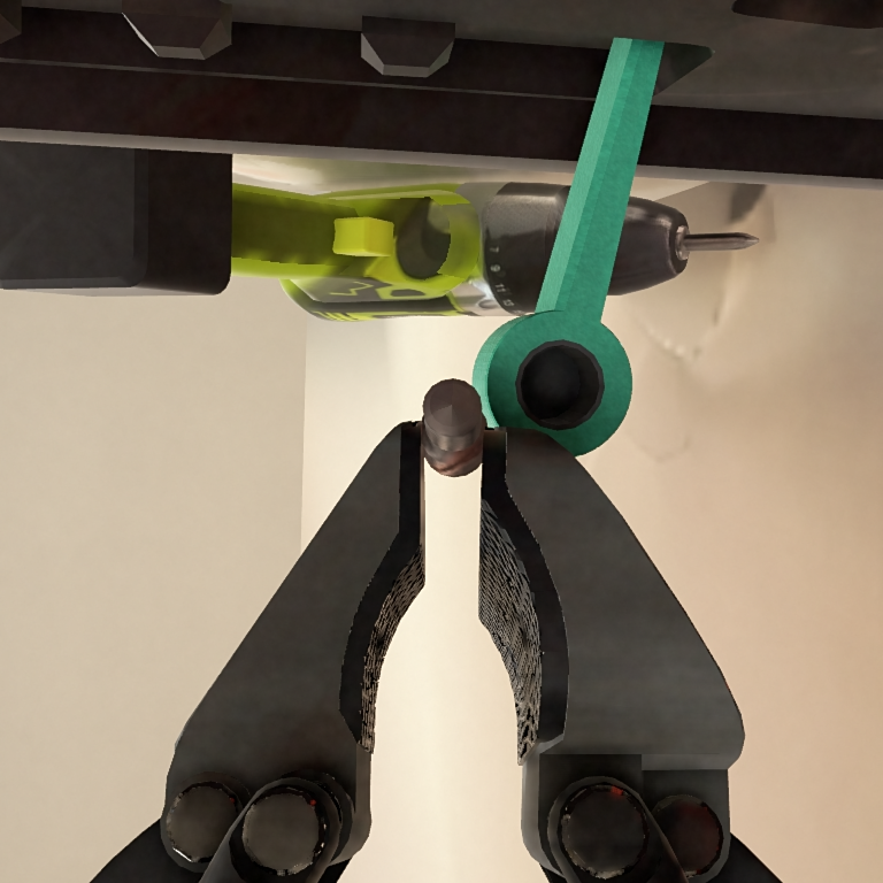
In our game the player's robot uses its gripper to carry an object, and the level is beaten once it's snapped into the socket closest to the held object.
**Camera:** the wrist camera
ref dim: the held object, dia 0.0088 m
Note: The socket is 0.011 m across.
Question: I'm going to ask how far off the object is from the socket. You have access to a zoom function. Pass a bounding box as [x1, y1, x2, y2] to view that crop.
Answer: [260, 220, 770, 730]
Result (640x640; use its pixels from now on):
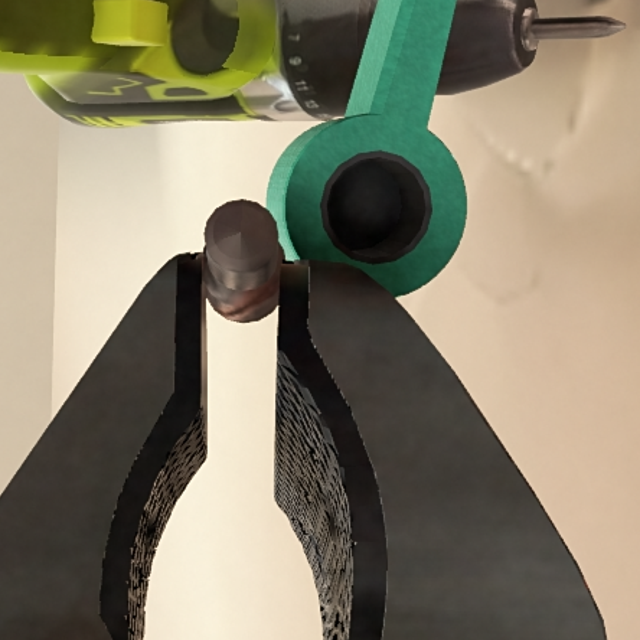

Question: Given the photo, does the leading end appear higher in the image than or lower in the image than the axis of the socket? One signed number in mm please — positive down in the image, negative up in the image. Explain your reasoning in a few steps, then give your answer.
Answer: Leading end at [244, 285], socket at [376, 207]
Gap along the axis ≈ 1.5 mm
Pushed straight in, it lands at [243, 284]
Its miss has a component of 75.9 px down in the image
Scale that way ≈ 8.98 px/mm
Offset = 75.9 / 8.98 = 8.5 mm
Answer: 8.5

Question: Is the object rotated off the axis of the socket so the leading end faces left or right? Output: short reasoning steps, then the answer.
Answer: Leading end at [244, 285]
20 mm back along its center line: [241, 233]
If it were straight, that would be at [266, 305]
The difference has a component of 24.2 px left
At about 10.5 px/mm, that's 24.2 / 10.5 = 2.3 mm
Its back end leans asin(2.3 / 20) = 7° that way, so its leading end points right
Answer: right

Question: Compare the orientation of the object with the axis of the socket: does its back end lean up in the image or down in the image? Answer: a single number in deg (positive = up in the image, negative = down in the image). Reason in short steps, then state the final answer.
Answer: Leading end at [244, 285]
20 mm back along its center line: [241, 233]
If it were straight, that would be at [266, 305]
The difference has a component of 71.4 px up in the image
At about 10.53 px/mm, that's 71.4 / 10.53 = 6.8 mm
Its back end leans asin(6.8 / 20) = 20° that way, so its leading end points down in the image
Answer: 20
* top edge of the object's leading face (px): [245, 246]
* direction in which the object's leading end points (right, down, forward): [0.03, 0.25, 0.97]
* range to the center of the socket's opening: 14.6 cm
